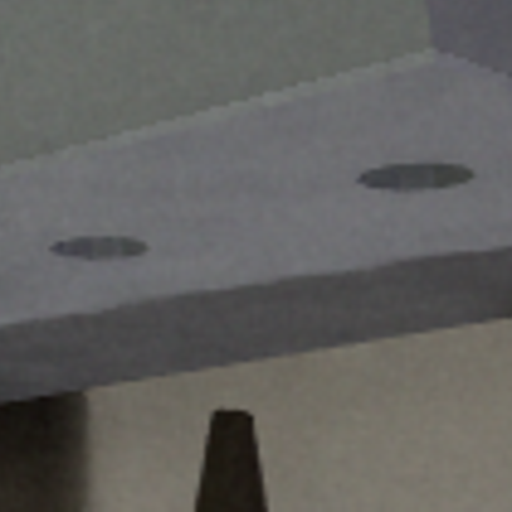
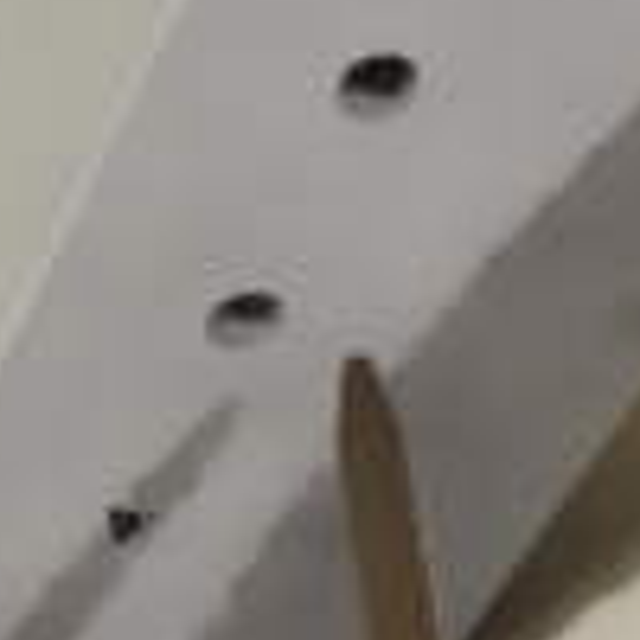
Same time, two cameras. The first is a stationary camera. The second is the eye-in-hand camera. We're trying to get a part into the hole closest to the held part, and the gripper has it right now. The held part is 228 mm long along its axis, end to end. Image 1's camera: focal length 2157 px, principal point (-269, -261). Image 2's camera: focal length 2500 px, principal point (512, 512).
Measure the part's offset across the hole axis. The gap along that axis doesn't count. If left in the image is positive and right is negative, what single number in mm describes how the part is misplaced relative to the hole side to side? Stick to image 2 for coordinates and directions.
-7 mm

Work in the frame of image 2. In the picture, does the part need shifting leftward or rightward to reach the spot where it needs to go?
It needs shifting leftward.

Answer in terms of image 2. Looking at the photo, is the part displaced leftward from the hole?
No

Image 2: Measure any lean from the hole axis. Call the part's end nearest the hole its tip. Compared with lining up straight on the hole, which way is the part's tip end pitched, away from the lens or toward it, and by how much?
Away from the lens, 6°

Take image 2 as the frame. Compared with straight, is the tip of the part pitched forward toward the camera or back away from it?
The tip is pitched back away from the camera.

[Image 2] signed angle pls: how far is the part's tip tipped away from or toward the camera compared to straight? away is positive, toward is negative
+6°

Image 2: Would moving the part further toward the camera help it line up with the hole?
No

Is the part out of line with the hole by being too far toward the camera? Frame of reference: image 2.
Yes

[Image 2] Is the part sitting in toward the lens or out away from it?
in

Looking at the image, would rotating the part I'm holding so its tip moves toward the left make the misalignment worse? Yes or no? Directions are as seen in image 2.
No

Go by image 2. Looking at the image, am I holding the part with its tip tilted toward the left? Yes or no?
No
